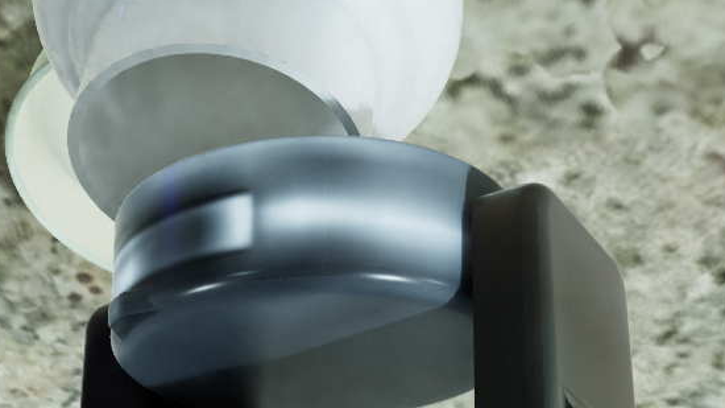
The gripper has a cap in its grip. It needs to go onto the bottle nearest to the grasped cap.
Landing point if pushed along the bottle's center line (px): [321, 179]
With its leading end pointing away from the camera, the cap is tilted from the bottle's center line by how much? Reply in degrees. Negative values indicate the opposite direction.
-16.8
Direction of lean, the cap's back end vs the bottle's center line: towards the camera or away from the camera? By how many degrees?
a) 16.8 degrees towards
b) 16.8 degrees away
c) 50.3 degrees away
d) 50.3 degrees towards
b
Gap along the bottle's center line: 7 mm
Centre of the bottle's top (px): [216, 162]
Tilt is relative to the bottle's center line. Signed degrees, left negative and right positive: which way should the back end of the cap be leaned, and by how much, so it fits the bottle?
-8.5°
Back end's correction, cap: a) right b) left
b
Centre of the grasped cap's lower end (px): [315, 230]
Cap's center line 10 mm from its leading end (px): [317, 322]
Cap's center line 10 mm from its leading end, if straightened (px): [306, 306]
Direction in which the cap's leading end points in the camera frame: [-0.02, -0.92, 0.40]
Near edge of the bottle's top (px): [230, 44]
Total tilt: 18.8 degrees
